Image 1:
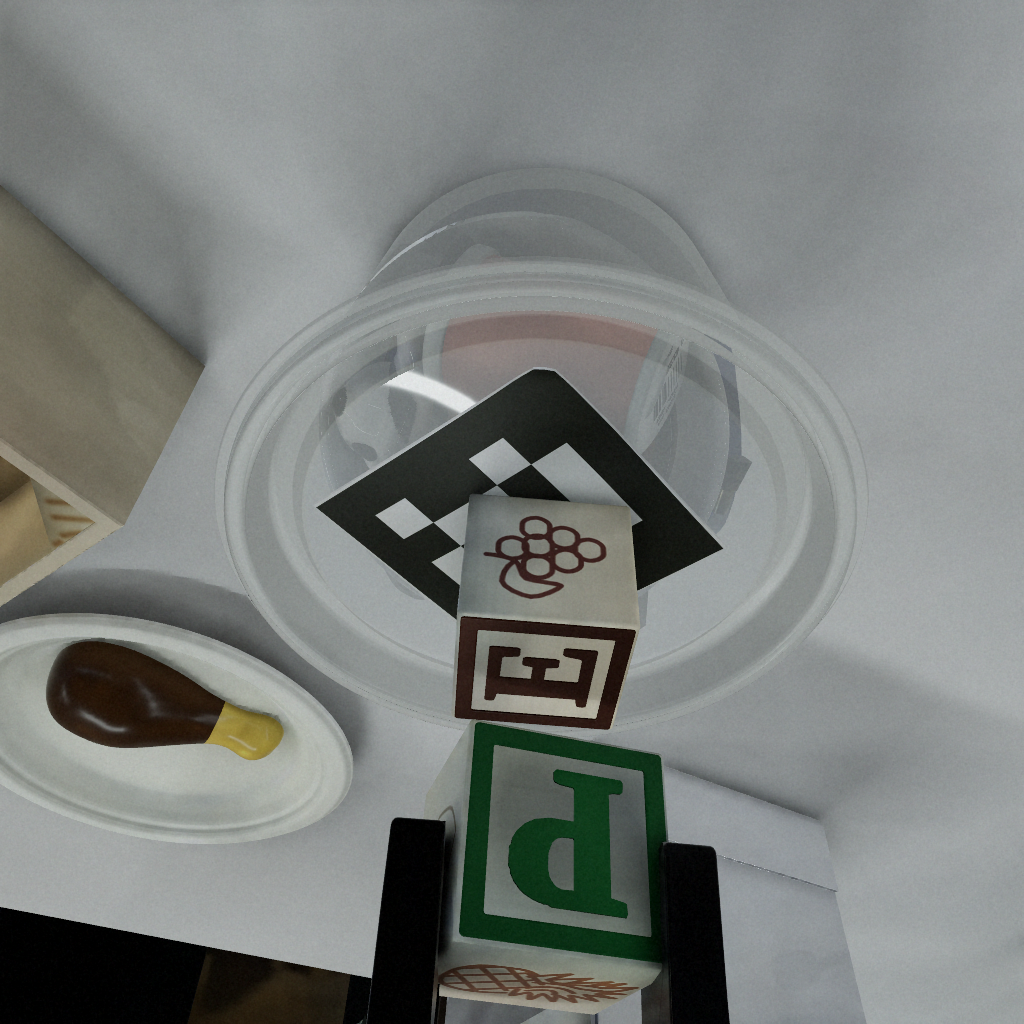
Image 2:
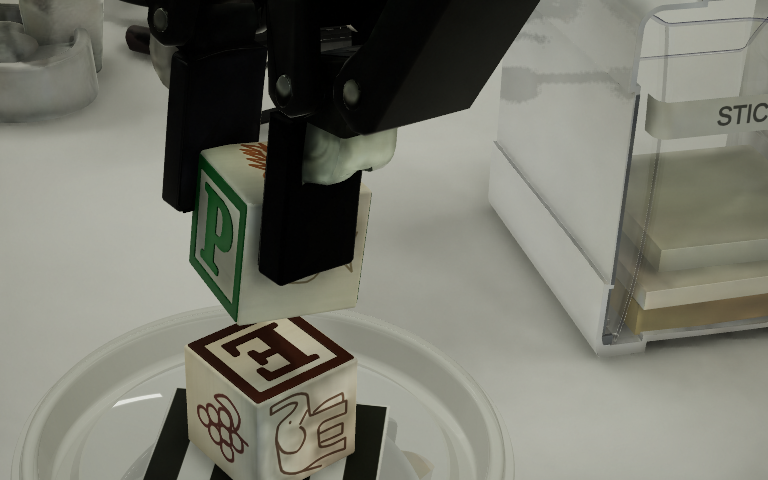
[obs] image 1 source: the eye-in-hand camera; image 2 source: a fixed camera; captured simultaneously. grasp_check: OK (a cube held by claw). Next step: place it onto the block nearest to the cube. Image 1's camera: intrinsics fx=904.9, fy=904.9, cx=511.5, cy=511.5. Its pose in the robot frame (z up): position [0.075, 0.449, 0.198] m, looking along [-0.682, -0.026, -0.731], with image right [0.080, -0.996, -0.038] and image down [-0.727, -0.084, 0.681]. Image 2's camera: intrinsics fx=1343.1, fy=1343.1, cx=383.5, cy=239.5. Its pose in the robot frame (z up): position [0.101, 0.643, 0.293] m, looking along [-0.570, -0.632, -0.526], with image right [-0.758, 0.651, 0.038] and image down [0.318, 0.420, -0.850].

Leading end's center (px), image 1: (538, 774)
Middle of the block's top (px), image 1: (539, 677)
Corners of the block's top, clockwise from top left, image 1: (455, 613), (642, 628), (613, 733), (449, 720)
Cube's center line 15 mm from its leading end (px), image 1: (535, 872)
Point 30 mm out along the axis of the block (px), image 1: (536, 845)
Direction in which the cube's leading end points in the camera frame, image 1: [0.05, -0.76, 0.64]
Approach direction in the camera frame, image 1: [0.04, -0.68, 0.73]
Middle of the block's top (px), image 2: (270, 350)
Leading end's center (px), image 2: (271, 285)
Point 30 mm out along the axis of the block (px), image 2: (269, 242)
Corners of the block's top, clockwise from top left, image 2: (181, 343), (283, 300), (359, 357), (256, 406)
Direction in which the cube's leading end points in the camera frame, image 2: [-0.13, 0.88, 0.45]
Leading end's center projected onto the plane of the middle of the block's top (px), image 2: (272, 349)
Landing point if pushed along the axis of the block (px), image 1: (539, 679)
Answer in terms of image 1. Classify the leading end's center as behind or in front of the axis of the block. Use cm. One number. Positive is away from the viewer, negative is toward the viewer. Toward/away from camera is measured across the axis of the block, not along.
+0.04
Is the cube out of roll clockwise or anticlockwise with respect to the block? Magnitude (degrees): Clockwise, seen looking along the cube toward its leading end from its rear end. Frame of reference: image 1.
12.9 degrees clockwise
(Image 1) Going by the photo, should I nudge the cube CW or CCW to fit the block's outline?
Nudge it 12.9° CCW.
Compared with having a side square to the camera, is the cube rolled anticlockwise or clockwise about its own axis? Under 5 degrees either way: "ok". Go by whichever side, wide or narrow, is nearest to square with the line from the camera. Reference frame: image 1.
Clockwise
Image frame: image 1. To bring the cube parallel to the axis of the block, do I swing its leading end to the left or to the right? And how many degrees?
0.5 degrees left
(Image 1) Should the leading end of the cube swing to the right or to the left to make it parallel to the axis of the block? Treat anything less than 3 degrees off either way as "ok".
ok
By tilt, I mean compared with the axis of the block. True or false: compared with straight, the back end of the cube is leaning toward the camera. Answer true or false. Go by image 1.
false
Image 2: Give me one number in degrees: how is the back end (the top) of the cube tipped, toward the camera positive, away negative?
-4.2°
